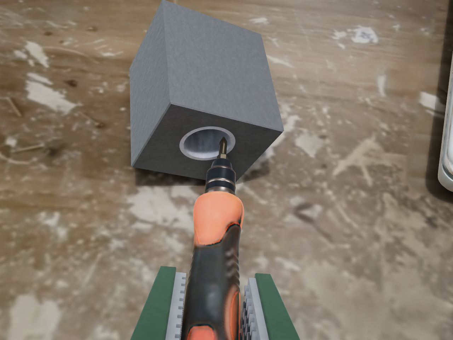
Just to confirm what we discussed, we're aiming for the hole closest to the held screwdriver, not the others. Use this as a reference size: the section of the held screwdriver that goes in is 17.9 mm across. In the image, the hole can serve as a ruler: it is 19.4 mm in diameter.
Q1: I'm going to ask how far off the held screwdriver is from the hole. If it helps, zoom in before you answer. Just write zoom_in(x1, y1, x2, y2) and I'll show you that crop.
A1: zoom_in(140, 60, 340, 260)
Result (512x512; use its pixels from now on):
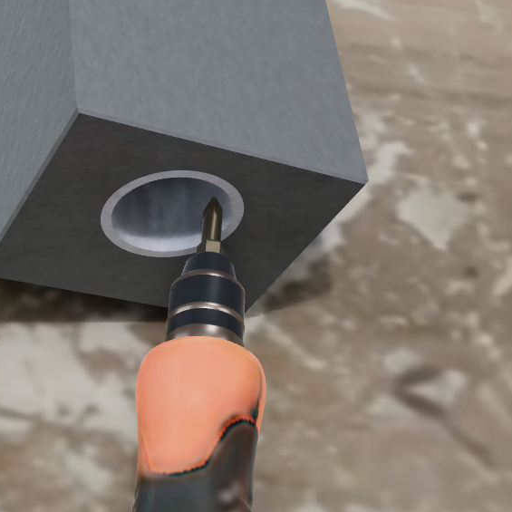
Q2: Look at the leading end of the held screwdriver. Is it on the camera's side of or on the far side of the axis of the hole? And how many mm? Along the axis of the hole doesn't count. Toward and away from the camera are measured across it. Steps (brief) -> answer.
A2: Leading end at [214, 198], hole at [172, 215]
Gap along the axis ≈ 0.4 mm
Pushed straight in, it lands at [213, 196]
Its miss has a component of 13.6 px towards the camera
Scale that way ≈ 3.83 px/mm
Offset = 13.6 / 3.83 = 3.6 mm
So: 3.6 mm to the camera's side
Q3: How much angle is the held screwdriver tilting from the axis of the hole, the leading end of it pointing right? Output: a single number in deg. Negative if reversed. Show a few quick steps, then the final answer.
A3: Leading end at [214, 198]
30 mm back along its center line: [203, 360]
If it were straight, that would be at [239, 366]
The difference has a component of 35.2 px left
At about 7.09 px/mm, that's 35.2 / 7.09 = 5.0 mm
Its rear end leans asin(5.0 / 30) = 10° that way, so its leading end points right
So: 10
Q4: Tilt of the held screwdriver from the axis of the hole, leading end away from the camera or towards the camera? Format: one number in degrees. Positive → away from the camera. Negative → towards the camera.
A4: 4
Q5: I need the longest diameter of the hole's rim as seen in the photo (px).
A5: 123
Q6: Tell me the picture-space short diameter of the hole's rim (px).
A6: 73
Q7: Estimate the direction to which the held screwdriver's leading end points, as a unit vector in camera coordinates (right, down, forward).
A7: [0.05, -0.80, 0.60]
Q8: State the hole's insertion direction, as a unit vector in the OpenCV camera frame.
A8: [-0.12, -0.83, 0.54]
